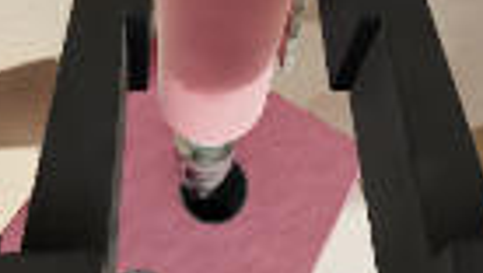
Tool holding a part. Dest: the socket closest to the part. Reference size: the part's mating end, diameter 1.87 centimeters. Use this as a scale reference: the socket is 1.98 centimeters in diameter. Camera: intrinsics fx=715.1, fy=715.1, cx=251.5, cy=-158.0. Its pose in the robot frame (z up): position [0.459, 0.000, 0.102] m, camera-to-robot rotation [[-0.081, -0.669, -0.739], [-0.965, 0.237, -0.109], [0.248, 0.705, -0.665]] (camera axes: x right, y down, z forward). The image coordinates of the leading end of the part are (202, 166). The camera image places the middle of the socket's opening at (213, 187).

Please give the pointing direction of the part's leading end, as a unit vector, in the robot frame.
[-0.98, 0.18, 0.00]

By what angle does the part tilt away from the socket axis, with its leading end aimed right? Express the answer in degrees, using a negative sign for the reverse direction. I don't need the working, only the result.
0

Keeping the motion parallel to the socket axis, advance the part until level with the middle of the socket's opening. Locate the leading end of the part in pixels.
(200, 178)

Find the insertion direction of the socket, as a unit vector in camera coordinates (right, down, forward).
[-0.10, 0.70, 0.70]

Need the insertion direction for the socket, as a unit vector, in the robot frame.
[-0.98, 0.19, 0.00]

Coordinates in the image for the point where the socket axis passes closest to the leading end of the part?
(216, 175)

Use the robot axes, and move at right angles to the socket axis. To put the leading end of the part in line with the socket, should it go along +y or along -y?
-y

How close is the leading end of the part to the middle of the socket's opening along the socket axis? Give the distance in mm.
Can't tell exactly at this size: roughly 5 to 30 mm. A closer look would settle it.

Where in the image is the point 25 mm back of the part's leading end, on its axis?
(206, 131)
